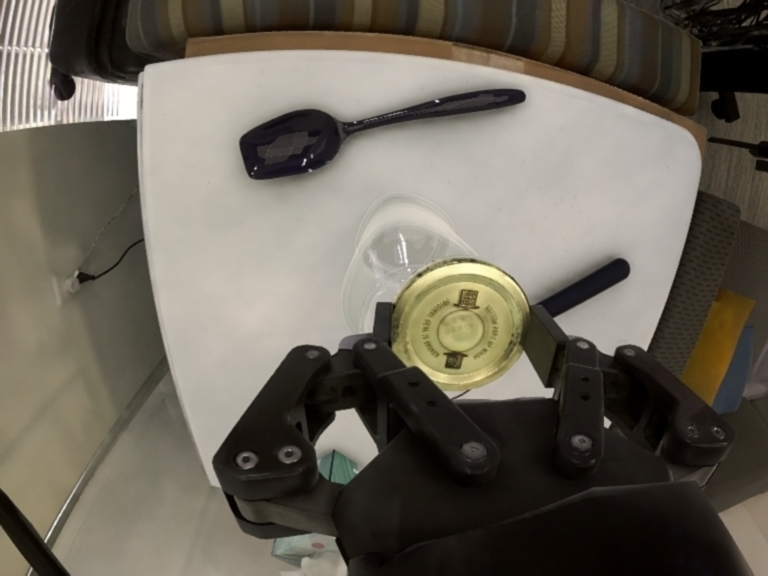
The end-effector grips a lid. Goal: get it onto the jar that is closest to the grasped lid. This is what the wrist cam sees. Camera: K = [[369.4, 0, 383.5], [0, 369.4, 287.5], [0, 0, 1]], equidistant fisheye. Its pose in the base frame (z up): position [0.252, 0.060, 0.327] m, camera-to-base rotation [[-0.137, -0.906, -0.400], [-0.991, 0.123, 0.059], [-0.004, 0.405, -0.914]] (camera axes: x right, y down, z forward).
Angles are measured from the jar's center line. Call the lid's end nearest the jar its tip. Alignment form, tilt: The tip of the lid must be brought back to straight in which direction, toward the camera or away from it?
The tip must be brought back 3° toward the camera.
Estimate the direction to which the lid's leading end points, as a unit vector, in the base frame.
[-0.05, -0.02, -1.00]
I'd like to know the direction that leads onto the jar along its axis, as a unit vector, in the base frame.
[0.00, 0.00, -1.00]
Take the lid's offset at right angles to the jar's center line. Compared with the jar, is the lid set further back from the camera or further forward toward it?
Further forward
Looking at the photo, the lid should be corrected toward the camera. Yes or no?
No
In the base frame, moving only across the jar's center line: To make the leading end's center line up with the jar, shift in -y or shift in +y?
+y
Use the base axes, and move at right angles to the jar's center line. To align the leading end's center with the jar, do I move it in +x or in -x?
-x
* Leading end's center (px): (458, 322)
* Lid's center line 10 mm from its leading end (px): (461, 331)
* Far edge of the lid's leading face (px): (470, 377)
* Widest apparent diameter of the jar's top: 120 px
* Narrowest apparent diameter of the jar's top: 102 px
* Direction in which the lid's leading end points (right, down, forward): [0.03, -0.36, 0.93]
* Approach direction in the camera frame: [0.00, -0.40, 0.91]
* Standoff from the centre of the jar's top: 0.0066 m
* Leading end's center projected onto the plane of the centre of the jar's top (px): (456, 315)
